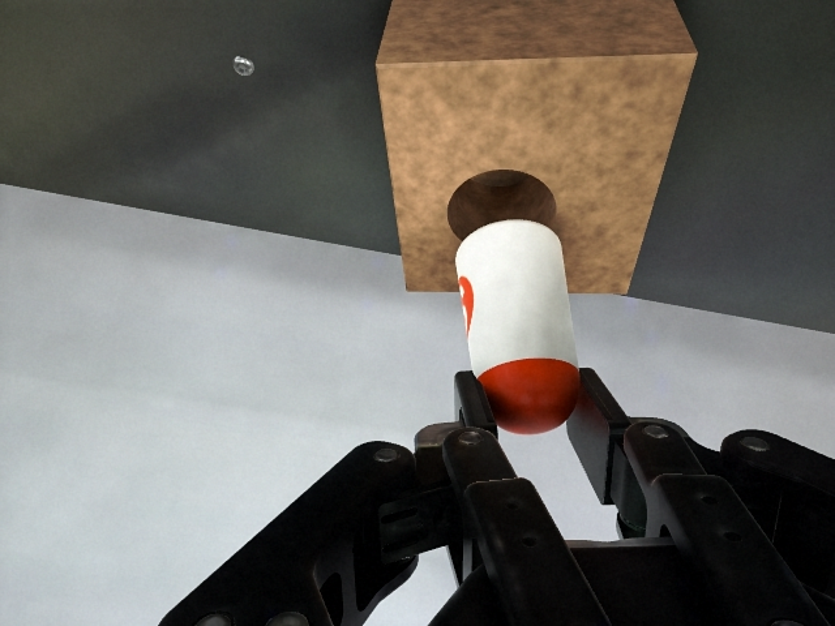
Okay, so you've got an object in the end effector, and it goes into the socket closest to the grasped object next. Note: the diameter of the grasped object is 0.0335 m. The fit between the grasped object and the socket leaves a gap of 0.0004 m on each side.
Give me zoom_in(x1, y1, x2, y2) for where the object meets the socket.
zoom_in(250, 80, 720, 550)
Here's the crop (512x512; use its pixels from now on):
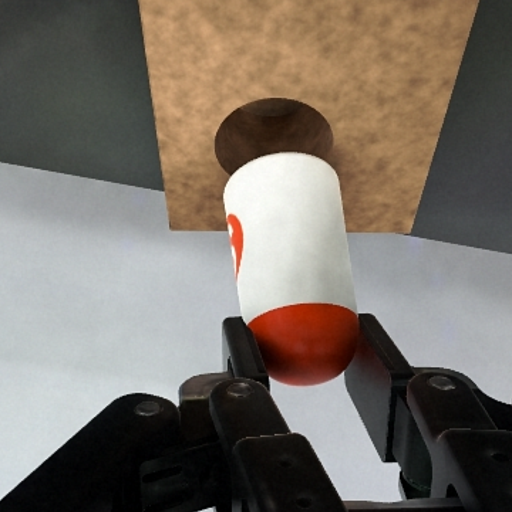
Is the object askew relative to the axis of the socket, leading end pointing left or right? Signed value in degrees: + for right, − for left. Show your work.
Leading end at x=279, y=185
50 mm back along its center line: x=302, y=341
If it were straight, that would be at x=282, y=326
The difference has a component of 20.8 px right
At about 4.07 px/mm, that's 20.8 / 4.07 = 5.1 mm
Its tail end leans asin(5.1 / 50) = 6° that way, so its leading end points left
Final answer: -6
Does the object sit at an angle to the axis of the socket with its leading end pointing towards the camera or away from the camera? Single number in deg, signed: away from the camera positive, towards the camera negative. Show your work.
Leading end at x=279, y=185
50 mm back along its center line: x=302, y=341
If it were straight, that would be at x=282, y=326
The difference has a component of 17.2 px away from the camera
At about 2.19 px/mm, that's 17.2 / 2.19 = 7.9 mm
Its tail end leans asin(7.9 / 50) = 9° that way, so its leading end points towards the camera
Final answer: -9
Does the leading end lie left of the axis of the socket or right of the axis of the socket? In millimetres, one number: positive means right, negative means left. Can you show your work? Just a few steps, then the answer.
Leading end at x=279, y=185, socket at x=273, y=146
Gap along the axis ≈ 6.8 mm
Pushed straight in, it lands at x=279, y=169
Its miss has a component of 5.8 px right
Scale that way ≈ 3.41 px/mm
Offset = 5.8 / 3.41 = 1.7 mm
Final answer: +1.7
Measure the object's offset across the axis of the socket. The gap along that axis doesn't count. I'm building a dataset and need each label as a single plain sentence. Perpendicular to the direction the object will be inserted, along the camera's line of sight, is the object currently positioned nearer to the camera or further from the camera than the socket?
It is positioned further from the camera.
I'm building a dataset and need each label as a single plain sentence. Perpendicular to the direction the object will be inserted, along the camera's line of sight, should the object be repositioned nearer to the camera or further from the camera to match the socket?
It should be repositioned nearer to the camera.
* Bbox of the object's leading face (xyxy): [224, 148, 335, 216]
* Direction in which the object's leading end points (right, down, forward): [-0.04, -0.85, 0.52]
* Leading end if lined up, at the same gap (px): x=273, y=162
